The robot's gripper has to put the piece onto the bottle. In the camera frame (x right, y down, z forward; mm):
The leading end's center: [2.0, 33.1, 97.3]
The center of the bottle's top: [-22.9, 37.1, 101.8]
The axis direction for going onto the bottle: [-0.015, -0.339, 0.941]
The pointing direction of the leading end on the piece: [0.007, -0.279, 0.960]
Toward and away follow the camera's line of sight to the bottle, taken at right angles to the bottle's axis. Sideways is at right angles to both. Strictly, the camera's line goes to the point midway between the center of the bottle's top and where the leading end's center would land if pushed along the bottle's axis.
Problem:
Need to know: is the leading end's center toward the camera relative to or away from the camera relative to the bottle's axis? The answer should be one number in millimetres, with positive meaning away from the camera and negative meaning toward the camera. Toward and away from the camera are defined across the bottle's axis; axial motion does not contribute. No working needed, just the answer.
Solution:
-8.6

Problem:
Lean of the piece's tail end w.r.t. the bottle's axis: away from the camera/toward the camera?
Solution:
Toward

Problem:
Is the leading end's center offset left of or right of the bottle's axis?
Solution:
Right

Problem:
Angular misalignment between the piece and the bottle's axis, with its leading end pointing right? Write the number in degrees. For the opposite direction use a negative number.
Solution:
1.8
